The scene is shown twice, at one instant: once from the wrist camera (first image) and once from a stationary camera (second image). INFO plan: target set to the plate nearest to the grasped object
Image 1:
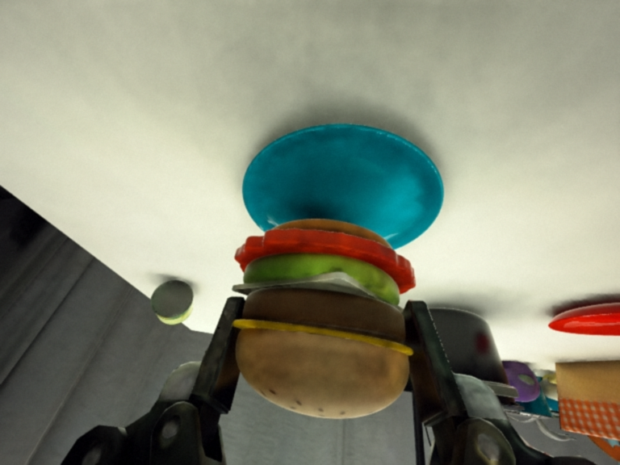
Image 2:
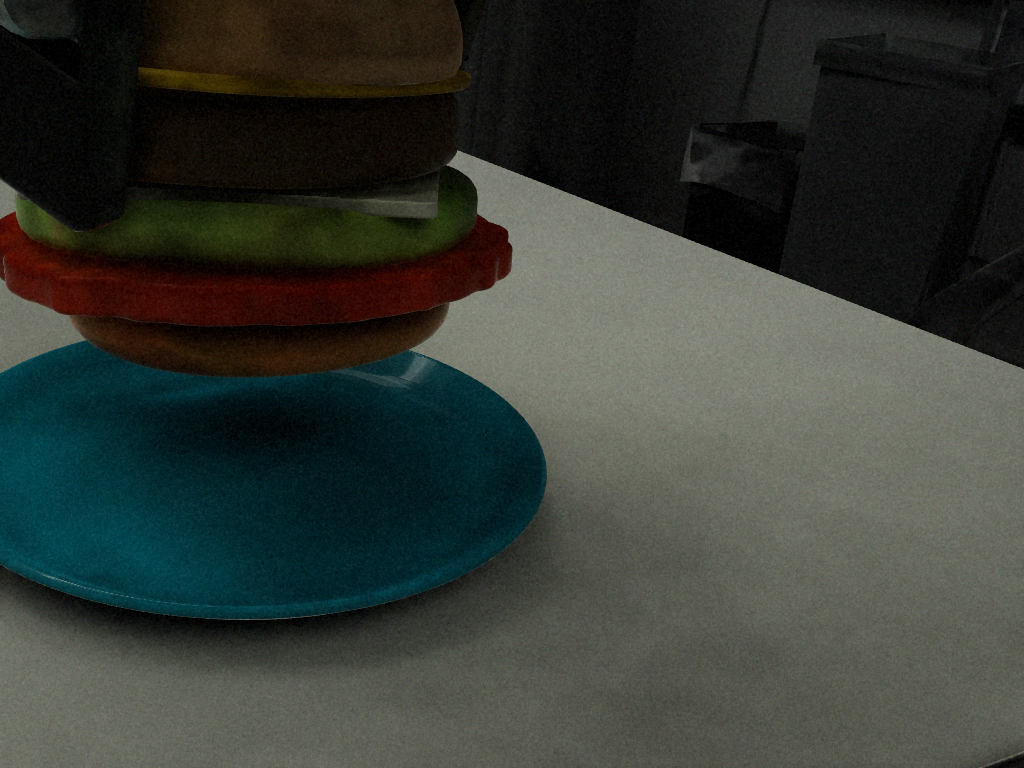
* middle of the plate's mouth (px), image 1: [337, 214]
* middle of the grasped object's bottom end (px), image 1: [325, 248]
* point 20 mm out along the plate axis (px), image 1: [335, 246]
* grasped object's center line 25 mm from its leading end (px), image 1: [321, 298]
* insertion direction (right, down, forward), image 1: [0.12, -0.83, 0.55]
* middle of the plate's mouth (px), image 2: [256, 436]
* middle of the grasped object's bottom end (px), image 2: [263, 319]
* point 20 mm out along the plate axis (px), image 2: [262, 329]
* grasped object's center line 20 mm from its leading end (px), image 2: [260, 203]
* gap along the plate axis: 0.0193 m
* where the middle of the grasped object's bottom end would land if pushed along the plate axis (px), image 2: [258, 420]
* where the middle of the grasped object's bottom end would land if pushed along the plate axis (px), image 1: [328, 218]
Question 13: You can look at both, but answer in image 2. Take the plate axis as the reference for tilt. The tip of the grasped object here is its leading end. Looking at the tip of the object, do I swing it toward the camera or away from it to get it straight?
Away
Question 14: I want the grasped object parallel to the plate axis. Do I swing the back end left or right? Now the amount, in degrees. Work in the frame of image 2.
4 deg right
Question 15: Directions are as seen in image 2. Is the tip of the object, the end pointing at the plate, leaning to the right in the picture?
Yes
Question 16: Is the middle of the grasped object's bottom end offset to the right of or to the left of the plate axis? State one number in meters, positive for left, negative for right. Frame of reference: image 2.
-0.0001
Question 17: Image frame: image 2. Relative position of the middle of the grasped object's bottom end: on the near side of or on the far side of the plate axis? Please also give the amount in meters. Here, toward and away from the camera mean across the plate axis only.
0.0062 m to the far side
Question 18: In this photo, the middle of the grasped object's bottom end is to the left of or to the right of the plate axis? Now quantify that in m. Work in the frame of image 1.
0.0046 m left
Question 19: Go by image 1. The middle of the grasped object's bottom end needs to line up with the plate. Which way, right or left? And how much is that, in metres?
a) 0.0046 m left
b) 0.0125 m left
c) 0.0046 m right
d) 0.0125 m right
c
